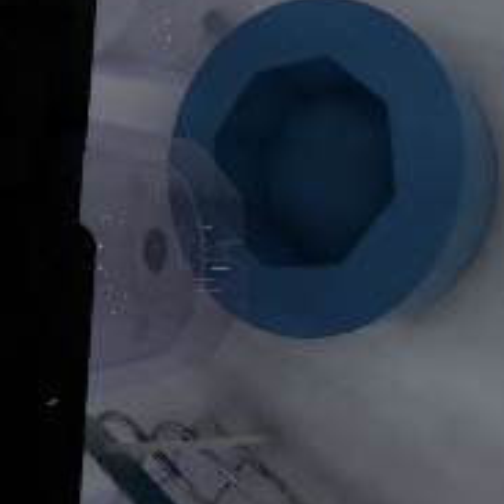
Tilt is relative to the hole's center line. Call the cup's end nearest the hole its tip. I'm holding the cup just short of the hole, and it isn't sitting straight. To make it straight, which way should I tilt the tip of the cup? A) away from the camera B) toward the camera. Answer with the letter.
A
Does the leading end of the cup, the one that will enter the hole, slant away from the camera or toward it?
toward
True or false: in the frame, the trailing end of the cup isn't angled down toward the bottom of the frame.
False
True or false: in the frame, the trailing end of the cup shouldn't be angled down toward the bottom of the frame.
True
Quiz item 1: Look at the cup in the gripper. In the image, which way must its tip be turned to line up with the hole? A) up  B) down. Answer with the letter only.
B
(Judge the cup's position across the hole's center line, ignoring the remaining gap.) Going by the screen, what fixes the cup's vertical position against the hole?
Bring it higher
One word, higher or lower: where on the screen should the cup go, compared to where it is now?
higher
